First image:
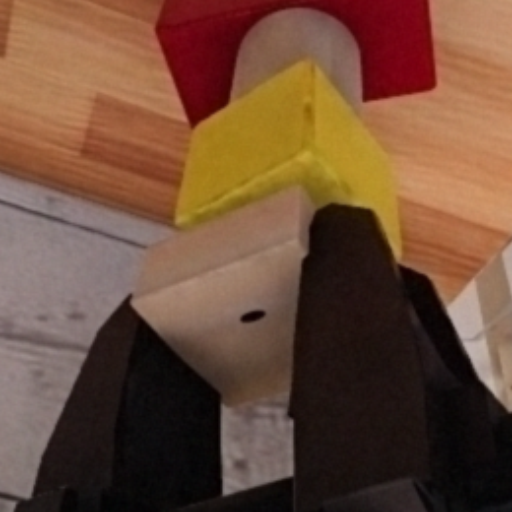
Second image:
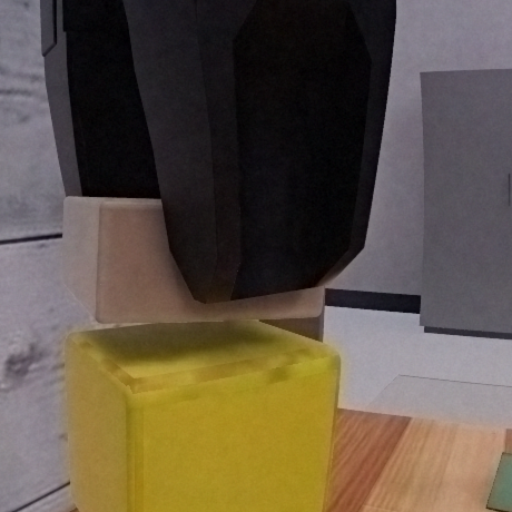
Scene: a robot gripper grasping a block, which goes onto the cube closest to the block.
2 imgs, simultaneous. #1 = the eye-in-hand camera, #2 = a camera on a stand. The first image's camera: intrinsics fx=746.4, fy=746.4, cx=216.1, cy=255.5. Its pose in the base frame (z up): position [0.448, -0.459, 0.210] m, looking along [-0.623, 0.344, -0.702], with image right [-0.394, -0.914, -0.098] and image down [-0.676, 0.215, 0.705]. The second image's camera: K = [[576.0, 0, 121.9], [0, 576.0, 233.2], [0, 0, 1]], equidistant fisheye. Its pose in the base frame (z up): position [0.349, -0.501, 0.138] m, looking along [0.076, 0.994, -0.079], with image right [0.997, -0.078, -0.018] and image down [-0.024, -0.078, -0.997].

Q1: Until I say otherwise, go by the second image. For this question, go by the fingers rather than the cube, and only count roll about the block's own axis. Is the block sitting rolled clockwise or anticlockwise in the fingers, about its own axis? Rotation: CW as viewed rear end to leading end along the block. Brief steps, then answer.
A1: Across its leading end, its midline runs from [75, 301] to [270, 298]
Square in the fingers, that would run from [77, 303] to [265, 297]
So it's rolled about 6° clockwise
Final answer: clockwise

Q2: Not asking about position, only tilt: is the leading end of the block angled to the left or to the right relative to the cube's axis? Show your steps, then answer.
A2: Leading end at [178, 300]
10 mm back along its center line: [181, 230]
If it were straight, that would be at [177, 230]
The difference has a component of 3.8 px to the right
At about 7.15 px/mm, that's 3.8 / 7.15 = 0.5 mm
Its rear end leans asin(0.5 / 10) = 3° that way, so its leading end points to the left
Final answer: left

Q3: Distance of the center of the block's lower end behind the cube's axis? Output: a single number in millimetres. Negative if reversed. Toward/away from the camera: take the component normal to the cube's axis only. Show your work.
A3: The second image: leading end at [178, 300], cube at [195, 337]
The first image: leading end at [264, 274], cube at [287, 244]
Let g be the gap along the axis, d the offset away from the second image's camera, and s the offset to the right in the second image
s ≈ -2.4 mm
In the second image it looks 5.3 mm out along the axis: 0.97 g + 0.26 d = 5.3
In the first image it looks -3.6 mm across the axis (right is positive): -0.98 d - 0.18 s = -3.6
Solving: g = 4.4 mm, d = 4.1 mm
Final answer: 4.1

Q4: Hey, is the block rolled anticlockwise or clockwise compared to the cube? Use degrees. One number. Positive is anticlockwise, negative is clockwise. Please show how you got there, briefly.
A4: Across its leading end, its midline runs from [75, 301] to [270, 298]
Matched to the cube, that would run from [77, 303] to [265, 297]
So it's rolled about 6° clockwise
Final answer: -6

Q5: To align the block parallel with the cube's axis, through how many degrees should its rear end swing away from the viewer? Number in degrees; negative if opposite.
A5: -1
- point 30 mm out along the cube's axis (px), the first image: [280, 390]
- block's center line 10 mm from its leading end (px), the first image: [259, 317]
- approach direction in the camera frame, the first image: [0.10, -0.71, 0.70]
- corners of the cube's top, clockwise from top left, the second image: [64, 326], [236, 308], [345, 347], [129, 384]
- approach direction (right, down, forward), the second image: [0.02, 1.00, 0.08]
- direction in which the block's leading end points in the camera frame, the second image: [-0.04, 1.00, 0.06]
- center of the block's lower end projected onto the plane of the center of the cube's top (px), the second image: [178, 330]
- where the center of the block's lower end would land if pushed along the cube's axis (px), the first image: [265, 256]

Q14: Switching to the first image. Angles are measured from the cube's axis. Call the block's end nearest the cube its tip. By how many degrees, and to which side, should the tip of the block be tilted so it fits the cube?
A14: 2° to the left
